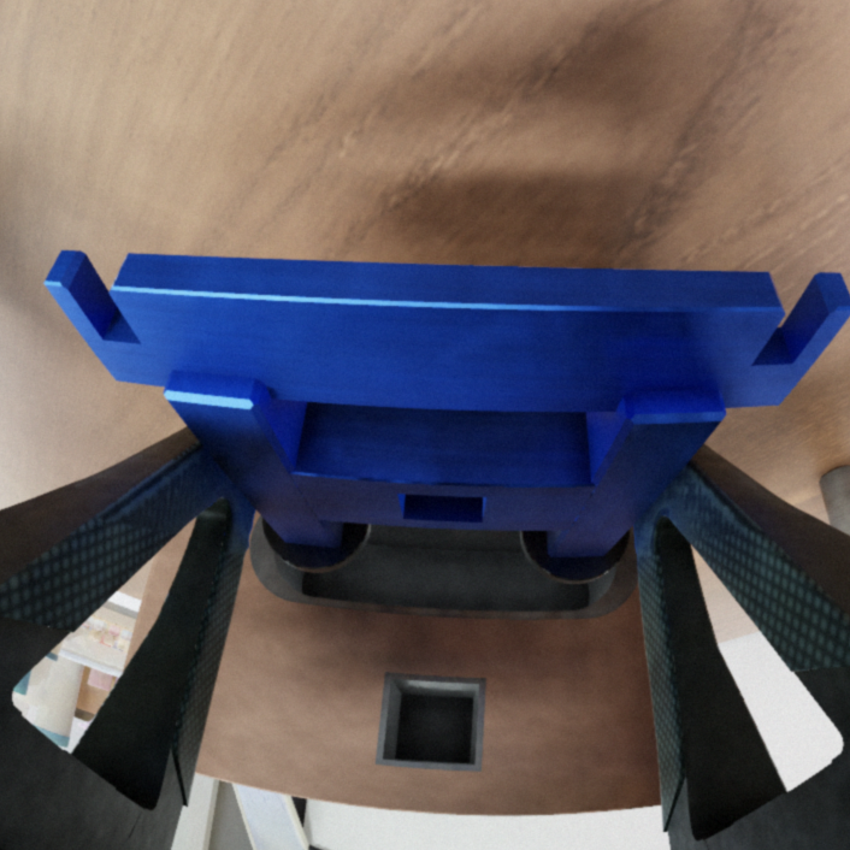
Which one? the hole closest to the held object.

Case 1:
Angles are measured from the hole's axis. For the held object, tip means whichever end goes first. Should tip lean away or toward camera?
toward

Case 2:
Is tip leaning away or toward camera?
away
